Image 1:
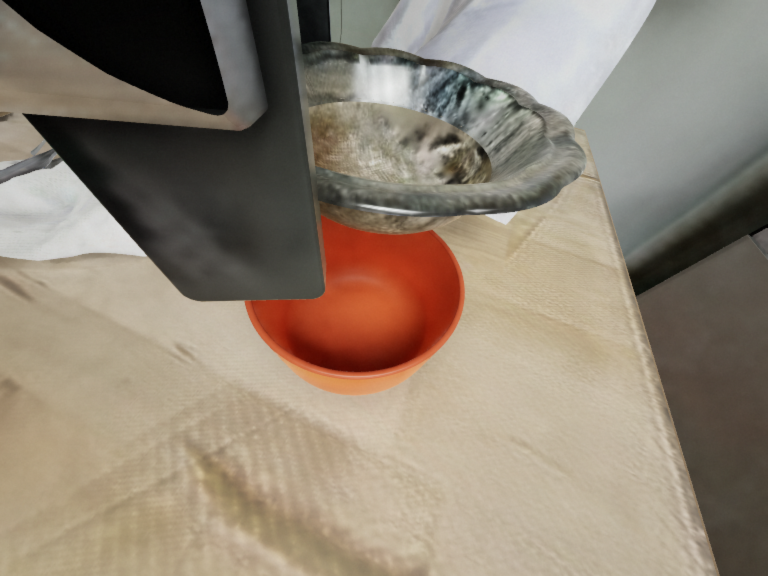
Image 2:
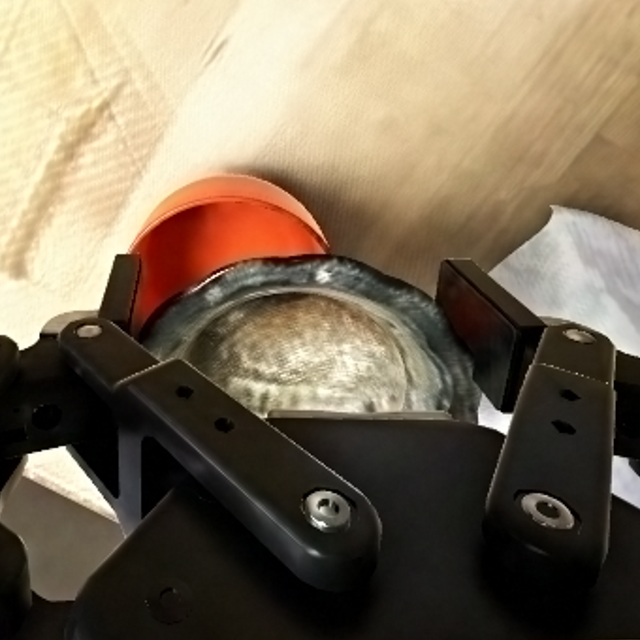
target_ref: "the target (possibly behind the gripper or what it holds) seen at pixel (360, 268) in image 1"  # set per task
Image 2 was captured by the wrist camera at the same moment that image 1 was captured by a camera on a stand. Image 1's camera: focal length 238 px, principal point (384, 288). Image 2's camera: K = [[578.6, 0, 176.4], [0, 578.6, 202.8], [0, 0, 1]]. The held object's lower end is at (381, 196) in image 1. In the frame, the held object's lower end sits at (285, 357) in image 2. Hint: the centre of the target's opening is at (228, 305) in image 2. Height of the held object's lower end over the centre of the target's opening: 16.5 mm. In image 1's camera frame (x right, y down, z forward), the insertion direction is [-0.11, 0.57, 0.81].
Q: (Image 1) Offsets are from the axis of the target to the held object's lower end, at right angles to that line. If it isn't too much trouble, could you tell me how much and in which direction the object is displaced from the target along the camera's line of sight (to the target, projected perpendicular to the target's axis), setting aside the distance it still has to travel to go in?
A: 18.5 mm away from the camera
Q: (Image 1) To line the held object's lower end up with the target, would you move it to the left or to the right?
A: Left
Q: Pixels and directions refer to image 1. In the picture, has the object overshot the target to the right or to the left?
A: It has overshot to the right.
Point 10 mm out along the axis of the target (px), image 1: (361, 247)
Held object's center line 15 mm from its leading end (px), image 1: (386, 150)
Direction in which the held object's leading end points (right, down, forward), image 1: [-0.12, 0.58, 0.81]
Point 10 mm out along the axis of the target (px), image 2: (227, 321)
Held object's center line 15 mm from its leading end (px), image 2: (290, 388)
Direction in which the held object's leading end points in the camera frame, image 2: [0.09, -0.32, 0.94]
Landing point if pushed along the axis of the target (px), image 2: (281, 328)
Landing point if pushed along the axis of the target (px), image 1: (377, 233)
